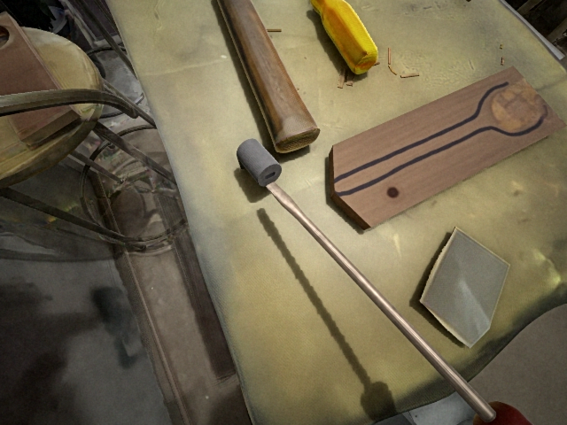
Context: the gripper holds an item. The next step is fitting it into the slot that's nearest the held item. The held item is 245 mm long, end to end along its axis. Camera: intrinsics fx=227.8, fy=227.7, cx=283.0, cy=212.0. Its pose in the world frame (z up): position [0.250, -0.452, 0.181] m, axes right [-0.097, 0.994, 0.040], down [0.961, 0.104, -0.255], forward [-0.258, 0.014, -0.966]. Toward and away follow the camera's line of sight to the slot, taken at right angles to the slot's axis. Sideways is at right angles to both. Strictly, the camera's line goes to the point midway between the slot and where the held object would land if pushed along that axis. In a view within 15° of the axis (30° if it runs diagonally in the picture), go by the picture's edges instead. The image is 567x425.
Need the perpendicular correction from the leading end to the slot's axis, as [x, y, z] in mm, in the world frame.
[-2.7, 5.0, -5.0]
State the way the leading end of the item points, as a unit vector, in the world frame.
[-0.70, -0.66, -0.28]
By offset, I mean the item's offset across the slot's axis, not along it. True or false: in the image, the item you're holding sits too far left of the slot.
True
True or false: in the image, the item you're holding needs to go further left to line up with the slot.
False
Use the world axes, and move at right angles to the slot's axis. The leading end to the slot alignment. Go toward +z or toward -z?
-z
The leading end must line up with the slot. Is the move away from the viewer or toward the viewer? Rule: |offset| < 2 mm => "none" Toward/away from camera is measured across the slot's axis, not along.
Away
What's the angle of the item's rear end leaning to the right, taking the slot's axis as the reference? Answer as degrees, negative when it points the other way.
2.8
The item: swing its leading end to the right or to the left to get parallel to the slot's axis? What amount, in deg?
Right, 2.8°
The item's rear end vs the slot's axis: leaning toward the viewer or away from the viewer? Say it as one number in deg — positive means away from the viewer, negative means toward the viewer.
-1.4
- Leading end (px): (270, 184)
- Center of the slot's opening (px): (270, 175)
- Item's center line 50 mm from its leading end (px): (319, 236)
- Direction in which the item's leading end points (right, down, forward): [-0.60, -0.67, 0.44]
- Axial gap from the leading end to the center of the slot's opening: 10 mm
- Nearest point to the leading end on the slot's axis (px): (277, 184)
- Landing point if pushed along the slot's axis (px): (262, 175)
